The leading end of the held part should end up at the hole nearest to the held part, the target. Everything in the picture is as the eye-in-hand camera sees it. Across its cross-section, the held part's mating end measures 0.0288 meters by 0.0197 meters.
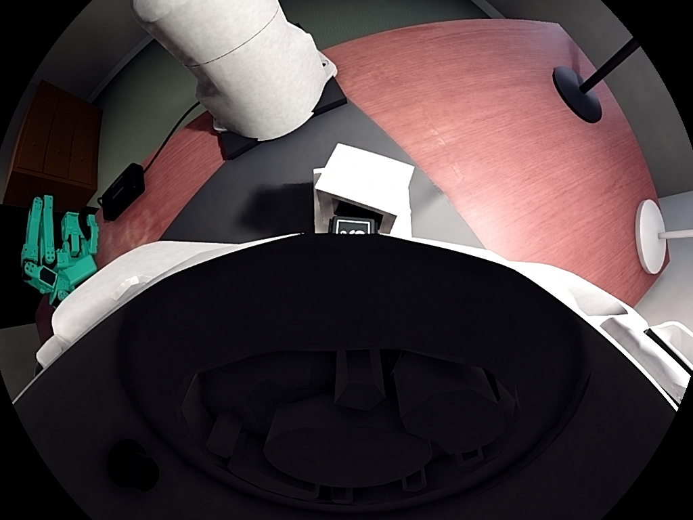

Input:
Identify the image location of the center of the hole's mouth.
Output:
(356, 214)
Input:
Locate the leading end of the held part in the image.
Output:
(352, 224)
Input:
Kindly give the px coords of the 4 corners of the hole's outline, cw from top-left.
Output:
(331, 197), (383, 214), (379, 230), (333, 214)
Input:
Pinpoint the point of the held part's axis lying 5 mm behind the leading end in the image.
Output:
(352, 231)
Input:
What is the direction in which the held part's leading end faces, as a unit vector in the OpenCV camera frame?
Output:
[0.05, -0.87, 0.50]
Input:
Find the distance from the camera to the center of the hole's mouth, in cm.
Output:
16.3 cm
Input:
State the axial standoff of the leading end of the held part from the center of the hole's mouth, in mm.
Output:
7.7 mm
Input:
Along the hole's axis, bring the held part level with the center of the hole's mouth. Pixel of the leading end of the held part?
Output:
(356, 214)
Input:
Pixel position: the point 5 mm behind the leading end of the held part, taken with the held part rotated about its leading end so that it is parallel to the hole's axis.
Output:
(349, 231)
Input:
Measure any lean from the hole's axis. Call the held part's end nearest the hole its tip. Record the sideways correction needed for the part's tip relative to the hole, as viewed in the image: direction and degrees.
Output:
Right, 15.1°
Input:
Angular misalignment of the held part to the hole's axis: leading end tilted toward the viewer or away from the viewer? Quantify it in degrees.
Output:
away, 17.4 deg
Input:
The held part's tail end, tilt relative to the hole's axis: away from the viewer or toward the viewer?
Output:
toward
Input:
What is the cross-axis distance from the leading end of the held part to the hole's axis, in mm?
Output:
0.2 mm
